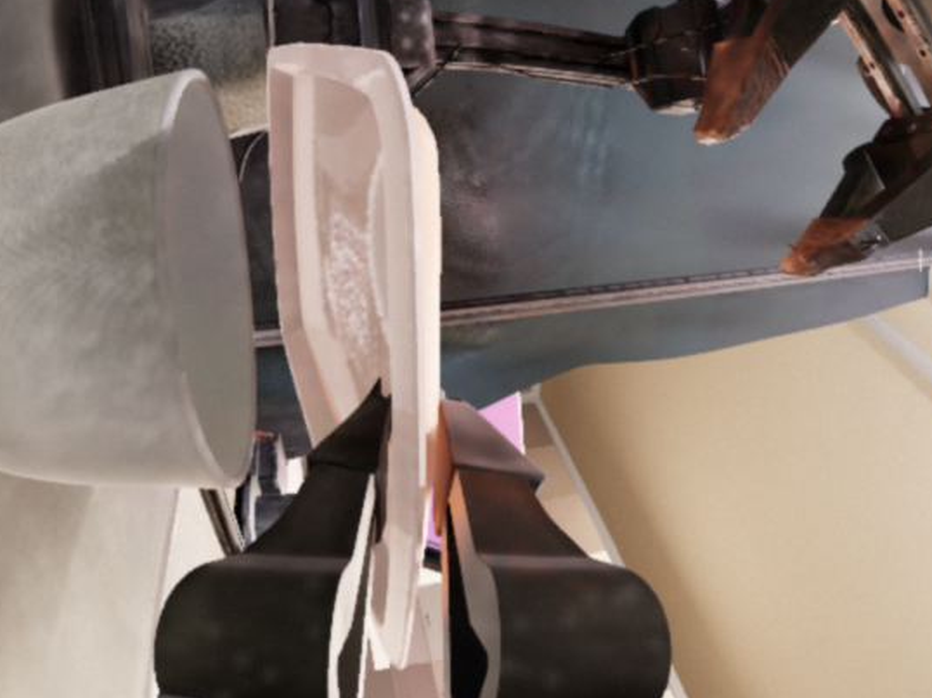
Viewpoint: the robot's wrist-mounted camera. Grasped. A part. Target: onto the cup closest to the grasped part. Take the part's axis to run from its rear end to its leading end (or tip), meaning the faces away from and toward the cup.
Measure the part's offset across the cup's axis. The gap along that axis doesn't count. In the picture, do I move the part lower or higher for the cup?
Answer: Move it higher in the picture.
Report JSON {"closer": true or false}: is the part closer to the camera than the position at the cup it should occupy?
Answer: {"closer": false}
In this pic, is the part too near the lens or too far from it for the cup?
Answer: Too far
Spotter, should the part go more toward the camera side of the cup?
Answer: Yes
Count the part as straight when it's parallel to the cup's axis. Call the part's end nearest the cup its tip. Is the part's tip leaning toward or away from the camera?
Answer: It's leaning toward the camera.
